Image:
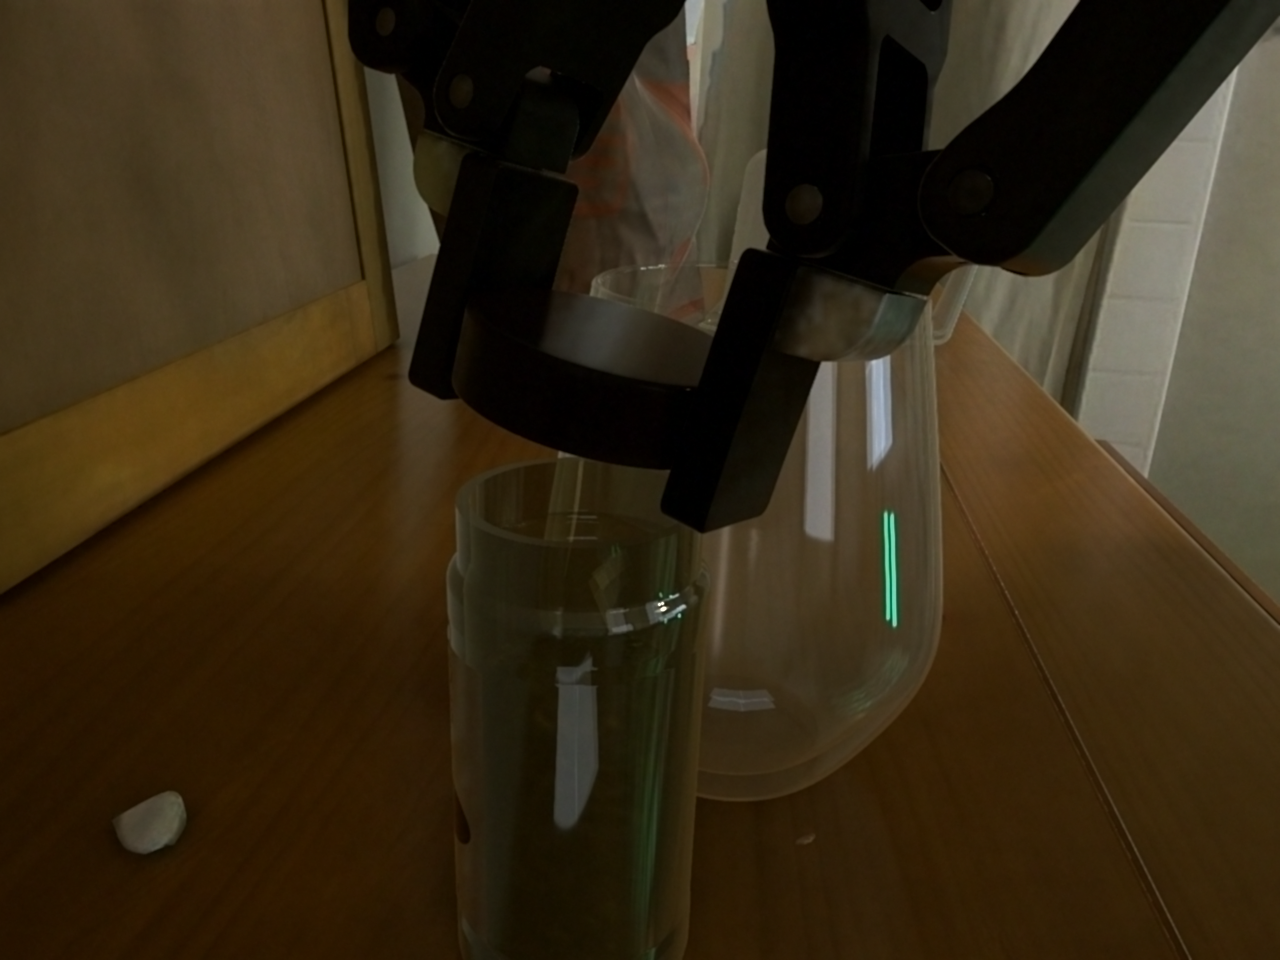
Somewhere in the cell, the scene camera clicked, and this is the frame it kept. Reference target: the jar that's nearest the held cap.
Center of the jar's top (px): (581,497)
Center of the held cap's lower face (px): (596,408)
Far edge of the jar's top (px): (583,456)
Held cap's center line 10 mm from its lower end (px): (611,346)
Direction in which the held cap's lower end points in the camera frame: [-0.25, 0.90, 0.37]
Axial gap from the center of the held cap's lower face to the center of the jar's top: 13.9 mm
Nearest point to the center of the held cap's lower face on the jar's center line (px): (583,411)
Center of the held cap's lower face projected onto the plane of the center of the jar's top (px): (594,493)

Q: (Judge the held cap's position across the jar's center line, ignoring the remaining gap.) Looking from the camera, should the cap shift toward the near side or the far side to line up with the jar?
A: Near side

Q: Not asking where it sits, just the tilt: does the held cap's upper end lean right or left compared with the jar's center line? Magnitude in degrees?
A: 12° right

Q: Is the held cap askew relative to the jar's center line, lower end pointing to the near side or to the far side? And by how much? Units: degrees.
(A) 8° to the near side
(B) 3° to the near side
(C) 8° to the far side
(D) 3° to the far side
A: D

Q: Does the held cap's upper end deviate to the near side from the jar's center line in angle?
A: Yes
